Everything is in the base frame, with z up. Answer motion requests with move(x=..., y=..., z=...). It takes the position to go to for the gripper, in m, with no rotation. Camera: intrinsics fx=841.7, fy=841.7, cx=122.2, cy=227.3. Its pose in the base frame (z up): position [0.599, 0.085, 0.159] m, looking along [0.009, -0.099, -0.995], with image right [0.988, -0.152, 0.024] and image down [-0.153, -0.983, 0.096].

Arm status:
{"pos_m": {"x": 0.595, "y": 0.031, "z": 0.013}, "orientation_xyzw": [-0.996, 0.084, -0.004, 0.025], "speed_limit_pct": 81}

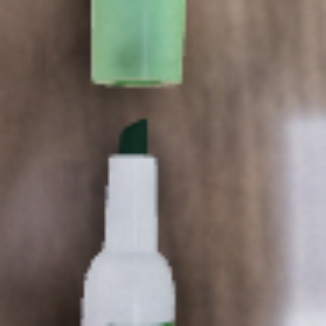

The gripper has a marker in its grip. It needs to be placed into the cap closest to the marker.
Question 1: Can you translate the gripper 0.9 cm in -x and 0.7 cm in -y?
move(x=0.586, y=0.024, z=0.013)
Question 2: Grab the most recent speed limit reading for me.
81%
